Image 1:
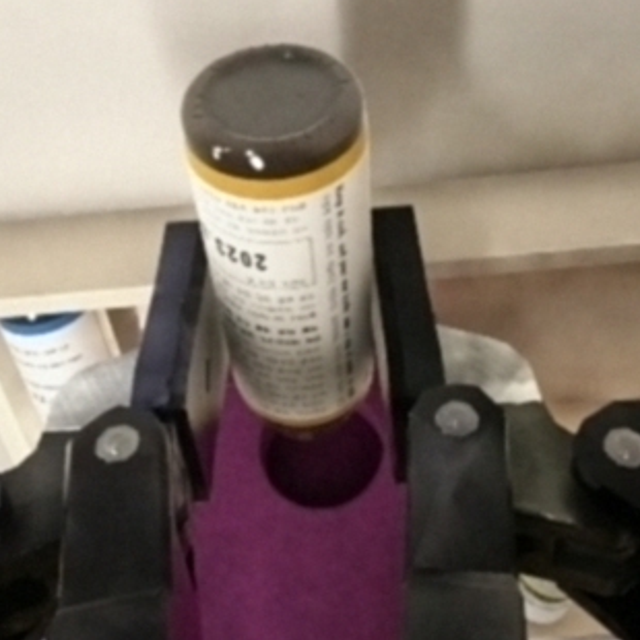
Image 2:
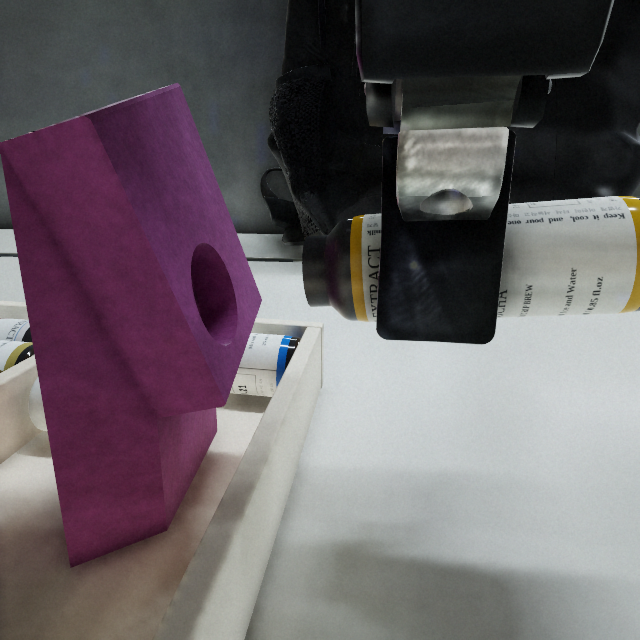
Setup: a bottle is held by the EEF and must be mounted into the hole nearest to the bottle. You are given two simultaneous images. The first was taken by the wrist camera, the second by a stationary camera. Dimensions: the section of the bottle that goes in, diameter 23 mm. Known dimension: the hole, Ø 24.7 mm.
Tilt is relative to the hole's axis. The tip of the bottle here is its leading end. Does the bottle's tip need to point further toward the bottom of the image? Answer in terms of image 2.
Yes
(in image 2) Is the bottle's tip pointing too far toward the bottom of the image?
No
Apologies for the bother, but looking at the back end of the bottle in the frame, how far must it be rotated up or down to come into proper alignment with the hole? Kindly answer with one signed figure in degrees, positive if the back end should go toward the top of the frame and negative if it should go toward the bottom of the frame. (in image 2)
+9°
